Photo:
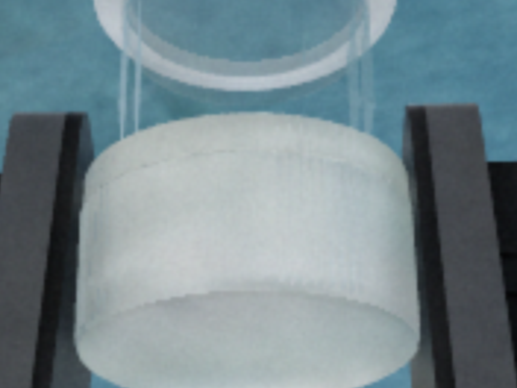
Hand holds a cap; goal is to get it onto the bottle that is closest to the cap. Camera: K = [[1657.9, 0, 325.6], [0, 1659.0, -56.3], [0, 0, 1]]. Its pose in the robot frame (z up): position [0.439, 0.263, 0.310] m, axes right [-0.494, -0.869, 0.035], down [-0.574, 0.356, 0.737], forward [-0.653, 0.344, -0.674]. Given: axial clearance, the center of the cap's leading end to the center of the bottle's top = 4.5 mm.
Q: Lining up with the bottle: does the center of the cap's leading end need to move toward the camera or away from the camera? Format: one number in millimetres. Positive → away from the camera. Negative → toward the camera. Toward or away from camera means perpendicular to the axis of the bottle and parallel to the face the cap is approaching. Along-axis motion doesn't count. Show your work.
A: Leading end at [246, 183], bottle at [246, 134]
Gap along the axis ≈ 4.5 mm
Pushed straight on, it lands at [246, 145]
Its miss has a component of 11.0 px away from the camera
Scale that way ≈ 6.11 px/mm
Offset = 11.0 / 6.11 = 1.8 mm
=> -1.8
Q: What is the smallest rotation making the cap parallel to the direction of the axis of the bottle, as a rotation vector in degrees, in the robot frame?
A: [5, 9, 0]
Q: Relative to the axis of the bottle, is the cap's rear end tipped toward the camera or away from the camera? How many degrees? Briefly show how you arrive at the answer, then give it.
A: If it were straight, the cap would be seen about 56° from end-on
It's seen about 66° from end-on
Its rear end leans 66 - 56 = 10° away from the camera, so its leading end points toward the camera
=> away, 10°
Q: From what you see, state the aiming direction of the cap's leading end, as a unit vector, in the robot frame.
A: [0.15, -0.09, -0.98]
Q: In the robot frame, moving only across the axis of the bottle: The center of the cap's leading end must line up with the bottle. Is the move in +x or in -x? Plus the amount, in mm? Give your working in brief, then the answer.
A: Move right ≈ 0.0 mm, along [-0.52, -0.85, 0.00]
Move away from the camera ≈ -1.8 mm, along [-0.85, 0.52, 0.00]
x: 0.0 × -0.52 + -1.8 × -0.85 = 1.5 mm
=> +x, 1.5 mm
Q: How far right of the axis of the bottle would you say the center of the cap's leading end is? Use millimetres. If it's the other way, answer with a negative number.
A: 0.0
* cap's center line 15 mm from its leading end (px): [248, 337]
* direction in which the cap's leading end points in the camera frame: [-0.03, -0.84, 0.53]
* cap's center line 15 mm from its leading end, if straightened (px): [247, 324]
